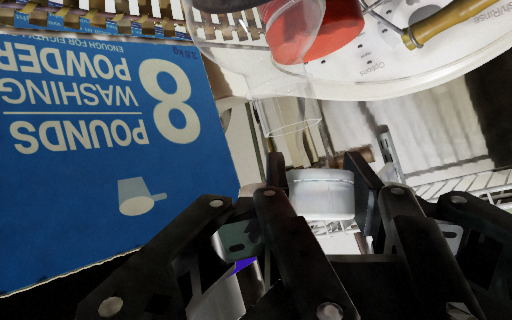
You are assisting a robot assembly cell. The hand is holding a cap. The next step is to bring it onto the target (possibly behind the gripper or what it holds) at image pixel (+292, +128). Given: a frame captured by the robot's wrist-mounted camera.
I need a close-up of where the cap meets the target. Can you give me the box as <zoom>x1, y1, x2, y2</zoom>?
<zoom>210, 80, 360, 230</zoom>
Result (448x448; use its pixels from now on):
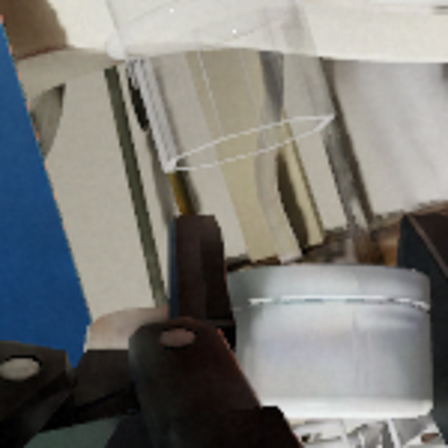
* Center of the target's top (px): [246, 144]
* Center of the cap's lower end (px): [319, 281]
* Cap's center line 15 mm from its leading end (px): [323, 384]
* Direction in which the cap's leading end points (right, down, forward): [0.00, -0.98, 0.20]
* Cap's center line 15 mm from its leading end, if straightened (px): [349, 380]
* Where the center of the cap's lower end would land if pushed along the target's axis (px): [277, 138]
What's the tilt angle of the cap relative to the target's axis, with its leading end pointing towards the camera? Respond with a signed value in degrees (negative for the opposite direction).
-9.4
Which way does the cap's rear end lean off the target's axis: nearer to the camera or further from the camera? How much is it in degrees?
Nearer, 9.4°
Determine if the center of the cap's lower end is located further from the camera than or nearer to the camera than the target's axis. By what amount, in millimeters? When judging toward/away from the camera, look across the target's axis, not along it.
Hard to tell from this view: somewhere between 0.0 mm and 14.0 mm further. I'd look again from closer, or from another side.
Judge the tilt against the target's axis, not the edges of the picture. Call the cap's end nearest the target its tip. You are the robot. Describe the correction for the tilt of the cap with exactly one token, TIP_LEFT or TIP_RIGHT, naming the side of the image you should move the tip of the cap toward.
TIP_LEFT
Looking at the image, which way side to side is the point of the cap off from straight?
Right
